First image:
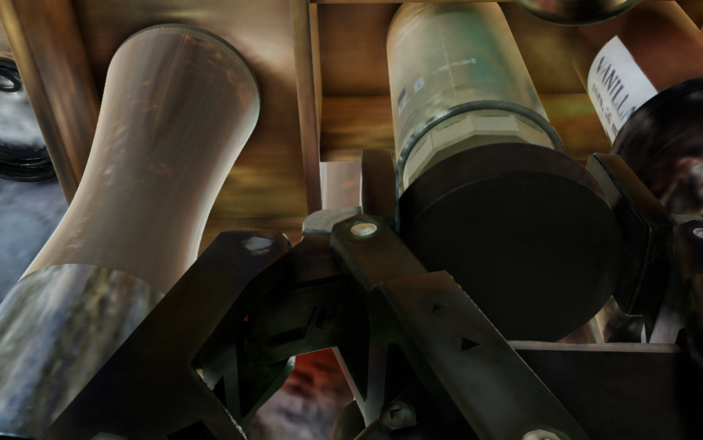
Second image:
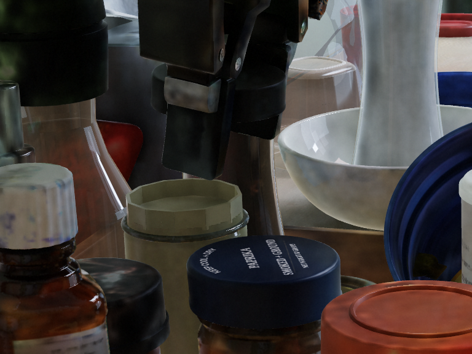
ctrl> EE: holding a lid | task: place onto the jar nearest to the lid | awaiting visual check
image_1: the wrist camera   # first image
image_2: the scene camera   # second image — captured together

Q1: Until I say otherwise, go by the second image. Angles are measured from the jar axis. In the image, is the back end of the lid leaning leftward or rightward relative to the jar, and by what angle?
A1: Rightward, 3.9°
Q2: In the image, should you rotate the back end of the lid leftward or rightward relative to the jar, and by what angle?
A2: Leftward, 3.9°
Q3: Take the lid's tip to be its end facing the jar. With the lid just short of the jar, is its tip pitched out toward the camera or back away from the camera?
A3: Back away from the camera
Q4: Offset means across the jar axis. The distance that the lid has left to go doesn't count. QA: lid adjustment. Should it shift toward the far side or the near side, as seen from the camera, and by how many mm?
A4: Far side, 1.6 mm
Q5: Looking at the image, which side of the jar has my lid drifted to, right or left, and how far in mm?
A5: Right, 14.5 mm
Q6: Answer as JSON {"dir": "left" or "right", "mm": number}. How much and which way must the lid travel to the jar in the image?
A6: {"dir": "left", "mm": 14.5}
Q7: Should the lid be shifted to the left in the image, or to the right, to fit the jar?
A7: It should be shifted to the left.
